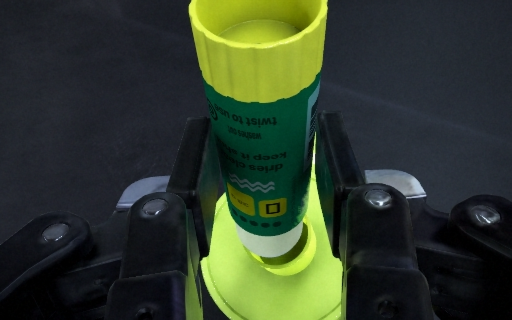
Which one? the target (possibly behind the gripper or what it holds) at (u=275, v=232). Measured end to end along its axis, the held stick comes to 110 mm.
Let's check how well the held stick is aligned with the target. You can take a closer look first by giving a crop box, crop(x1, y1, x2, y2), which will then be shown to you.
crop(70, 40, 350, 320)
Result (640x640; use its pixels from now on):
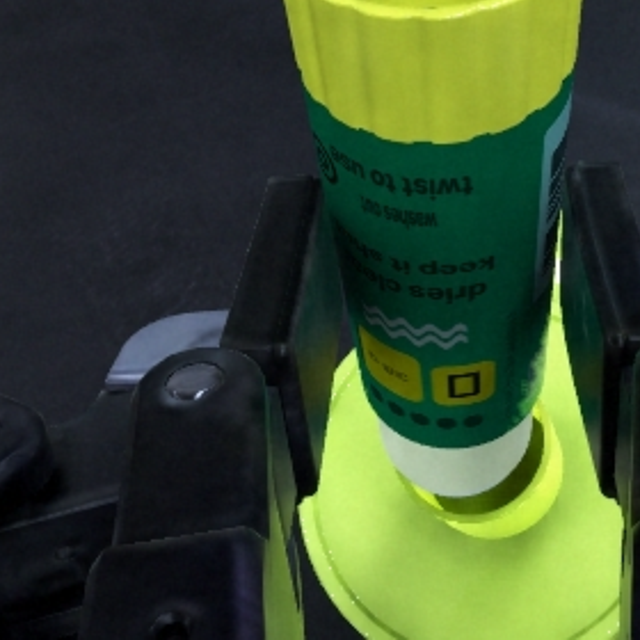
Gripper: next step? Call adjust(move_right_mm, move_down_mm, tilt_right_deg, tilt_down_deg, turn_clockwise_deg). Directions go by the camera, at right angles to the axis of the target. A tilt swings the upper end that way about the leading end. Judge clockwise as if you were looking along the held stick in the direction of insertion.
adjust(1.5, -0.1, -9, 15, 0)
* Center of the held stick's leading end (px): (456,434)
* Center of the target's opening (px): (470,440)
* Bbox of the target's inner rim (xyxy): [397, 368, 544, 515]
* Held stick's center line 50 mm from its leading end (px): (448,276)
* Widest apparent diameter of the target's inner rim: 148 px
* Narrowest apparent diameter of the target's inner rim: 143 px
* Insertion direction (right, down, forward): [0.21, 0.34, 0.92]
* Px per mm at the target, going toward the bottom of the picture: 5.3
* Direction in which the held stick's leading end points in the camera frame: [0.05, 0.58, 0.81]
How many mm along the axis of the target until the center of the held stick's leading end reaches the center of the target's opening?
Unclear when looking along the axis: about 0 to 19 mm. A look from the side would settle it.
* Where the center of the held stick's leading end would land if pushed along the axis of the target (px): (462,441)
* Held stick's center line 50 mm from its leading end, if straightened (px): (390,362)
